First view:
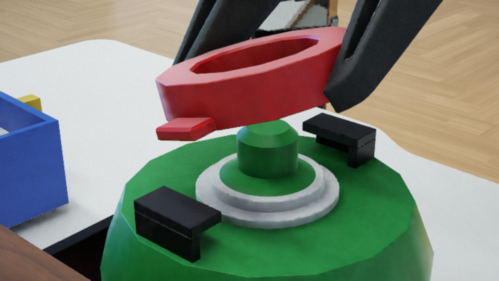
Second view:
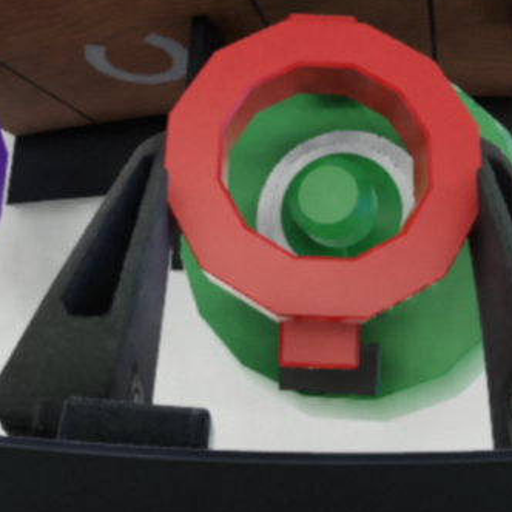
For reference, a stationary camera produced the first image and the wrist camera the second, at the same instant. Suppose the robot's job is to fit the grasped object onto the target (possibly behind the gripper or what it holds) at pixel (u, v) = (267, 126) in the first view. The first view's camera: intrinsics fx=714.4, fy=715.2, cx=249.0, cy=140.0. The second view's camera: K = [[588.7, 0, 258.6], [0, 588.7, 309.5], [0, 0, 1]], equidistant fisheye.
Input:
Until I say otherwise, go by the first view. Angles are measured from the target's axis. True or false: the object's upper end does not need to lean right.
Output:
false
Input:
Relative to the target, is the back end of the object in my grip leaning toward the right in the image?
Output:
No
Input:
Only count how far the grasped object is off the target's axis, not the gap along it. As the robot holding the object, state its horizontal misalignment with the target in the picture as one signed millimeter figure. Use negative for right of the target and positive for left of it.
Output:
+0.8 mm
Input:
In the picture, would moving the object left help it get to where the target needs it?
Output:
No
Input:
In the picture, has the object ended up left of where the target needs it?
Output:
Yes
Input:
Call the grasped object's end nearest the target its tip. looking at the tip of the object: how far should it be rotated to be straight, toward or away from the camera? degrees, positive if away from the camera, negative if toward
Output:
+8°
